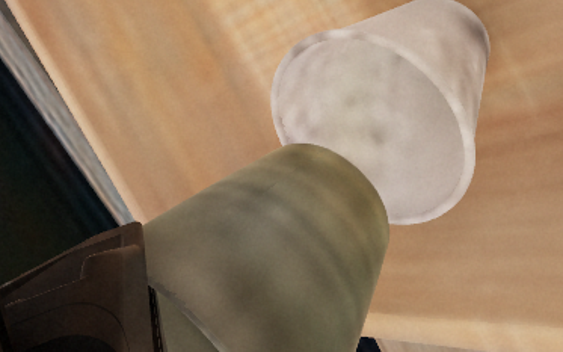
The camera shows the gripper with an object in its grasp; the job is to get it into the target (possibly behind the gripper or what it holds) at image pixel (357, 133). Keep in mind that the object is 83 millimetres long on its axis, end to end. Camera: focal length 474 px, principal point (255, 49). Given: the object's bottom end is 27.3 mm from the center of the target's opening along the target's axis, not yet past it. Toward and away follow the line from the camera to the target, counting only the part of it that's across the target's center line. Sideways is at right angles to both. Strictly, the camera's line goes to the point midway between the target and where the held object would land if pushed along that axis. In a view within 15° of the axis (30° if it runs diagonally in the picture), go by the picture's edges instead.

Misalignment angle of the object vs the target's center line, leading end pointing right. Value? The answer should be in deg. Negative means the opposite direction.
0

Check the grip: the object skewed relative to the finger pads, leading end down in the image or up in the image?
up

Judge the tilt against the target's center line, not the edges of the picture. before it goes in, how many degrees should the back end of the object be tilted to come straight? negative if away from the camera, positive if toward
-3°

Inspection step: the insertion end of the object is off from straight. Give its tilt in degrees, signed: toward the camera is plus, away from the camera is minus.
-3°

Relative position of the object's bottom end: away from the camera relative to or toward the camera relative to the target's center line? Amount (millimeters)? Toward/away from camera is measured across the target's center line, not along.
14 mm away

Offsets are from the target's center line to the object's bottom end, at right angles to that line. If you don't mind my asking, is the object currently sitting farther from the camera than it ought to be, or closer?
farther

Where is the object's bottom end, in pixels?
(323, 203)

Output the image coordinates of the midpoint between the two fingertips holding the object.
(120, 247)

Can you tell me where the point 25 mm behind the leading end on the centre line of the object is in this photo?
(288, 245)

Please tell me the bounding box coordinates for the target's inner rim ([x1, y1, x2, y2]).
[275, 39, 463, 219]

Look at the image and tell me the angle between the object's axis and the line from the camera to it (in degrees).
47

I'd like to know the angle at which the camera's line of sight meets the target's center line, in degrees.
42

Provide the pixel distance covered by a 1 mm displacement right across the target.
2.6

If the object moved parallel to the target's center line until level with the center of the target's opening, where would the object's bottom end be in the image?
(355, 164)
